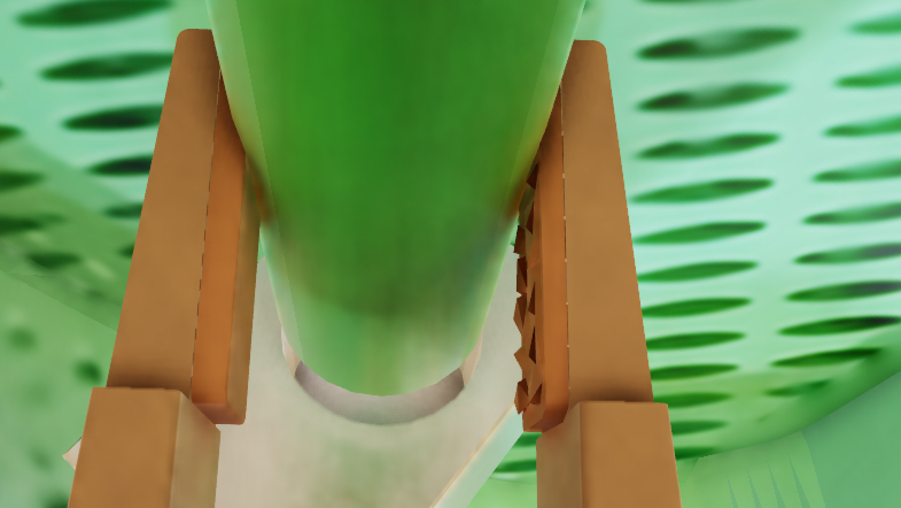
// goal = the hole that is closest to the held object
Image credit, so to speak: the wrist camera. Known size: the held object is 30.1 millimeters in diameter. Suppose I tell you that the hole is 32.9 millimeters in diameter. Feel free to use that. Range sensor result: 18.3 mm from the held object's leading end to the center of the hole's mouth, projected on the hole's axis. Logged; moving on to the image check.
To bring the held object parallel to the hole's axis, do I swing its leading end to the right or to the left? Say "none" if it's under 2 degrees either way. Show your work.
Leading end at (382, 295)
50 mm back along its center line: (391, 65)
If it were straight, that would be at (396, 34)
The difference has a component of 3.9 px to the left
At about 10.81 px/mm, that's 3.9 / 10.81 = 0.4 mm
Its rear end leans asin(0.4 / 50) = 0° that way
Final answer: none
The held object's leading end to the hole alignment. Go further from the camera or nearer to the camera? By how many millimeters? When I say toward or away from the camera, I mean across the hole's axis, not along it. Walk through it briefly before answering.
Leading end at (382, 295), hole at (382, 330)
Gap along the axis ≈ 18.3 mm
Pushed straight in, it lands at (379, 350)
Its miss has a component of 20.4 px nearer to the camera
Scale that way ≈ 5.5 px/mm
Offset = 20.4 / 5.5 = 3.7 mm
Final answer: Further, 3.7 mm
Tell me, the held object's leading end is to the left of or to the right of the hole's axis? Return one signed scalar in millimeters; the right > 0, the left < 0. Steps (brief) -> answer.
Leading end at (382, 295), hole at (382, 330)
Gap along the axis ≈ 18.3 mm
Pushed straight in, it lands at (379, 350)
Its miss has a component of 1.3 px to the left
Scale that way ≈ 6.13 px/mm
Offset = 1.3 / 6.13 = 0.2 mm
Final answer: -0.2
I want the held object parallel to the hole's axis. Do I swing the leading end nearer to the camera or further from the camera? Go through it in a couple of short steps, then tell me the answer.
Leading end at (382, 295)
50 mm back along its center line: (391, 65)
If it were straight, that would be at (396, 34)
The difference has a component of 29.6 px nearer to the camera
At about 8.1 px/mm, that's 29.6 / 8.1 = 3.7 mm
Its rear end leans asin(3.7 / 50) = 4° that way, so its leading end points further from the camera
Final answer: Nearer
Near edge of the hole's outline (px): (377, 425)
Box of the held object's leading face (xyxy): [277, 203, 488, 396]
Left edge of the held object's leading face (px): (277, 290)
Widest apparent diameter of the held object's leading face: 211 px
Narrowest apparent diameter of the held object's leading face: 191 px
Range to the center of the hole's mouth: 14.5 cm
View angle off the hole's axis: 27 degrees
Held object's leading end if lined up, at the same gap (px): (385, 273)
